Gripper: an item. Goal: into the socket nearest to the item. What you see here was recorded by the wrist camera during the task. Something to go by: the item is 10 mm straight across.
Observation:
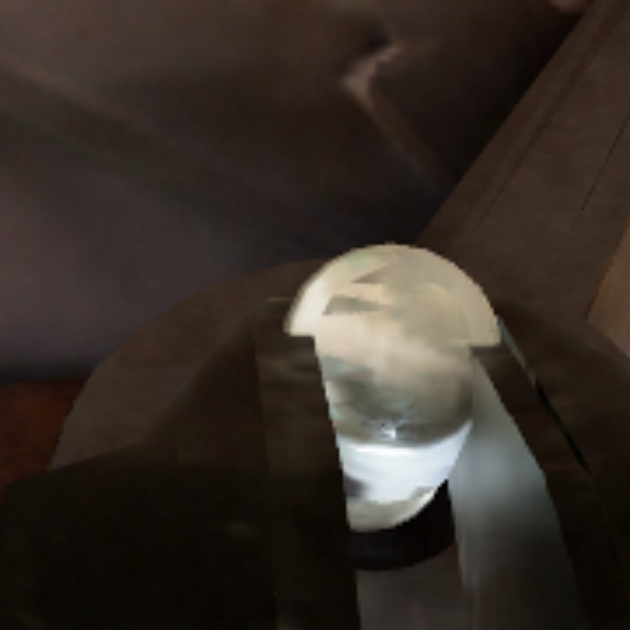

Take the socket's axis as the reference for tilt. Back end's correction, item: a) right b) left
b

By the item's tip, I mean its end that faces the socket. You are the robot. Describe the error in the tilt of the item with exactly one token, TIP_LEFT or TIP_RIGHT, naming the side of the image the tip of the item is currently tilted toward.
TIP_LEFT

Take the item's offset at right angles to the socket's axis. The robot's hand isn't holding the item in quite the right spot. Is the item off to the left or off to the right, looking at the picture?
It's off to the left.

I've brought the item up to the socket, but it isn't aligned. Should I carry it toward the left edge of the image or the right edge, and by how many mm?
The right edge, 0.6 mm

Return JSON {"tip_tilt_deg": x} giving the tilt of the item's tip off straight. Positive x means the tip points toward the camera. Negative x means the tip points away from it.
{"tip_tilt_deg": -28}
